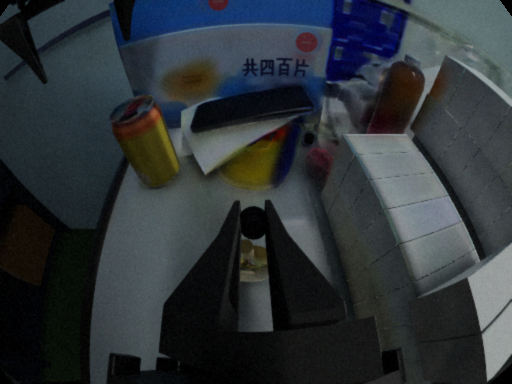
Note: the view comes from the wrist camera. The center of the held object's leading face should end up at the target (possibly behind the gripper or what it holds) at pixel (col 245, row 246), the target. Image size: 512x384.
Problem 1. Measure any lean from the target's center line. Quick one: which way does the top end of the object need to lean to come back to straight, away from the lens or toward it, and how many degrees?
Toward the lens, 12°
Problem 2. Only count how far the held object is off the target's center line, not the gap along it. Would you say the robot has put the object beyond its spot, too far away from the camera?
No
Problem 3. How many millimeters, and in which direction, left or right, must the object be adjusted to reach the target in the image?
7 mm, left
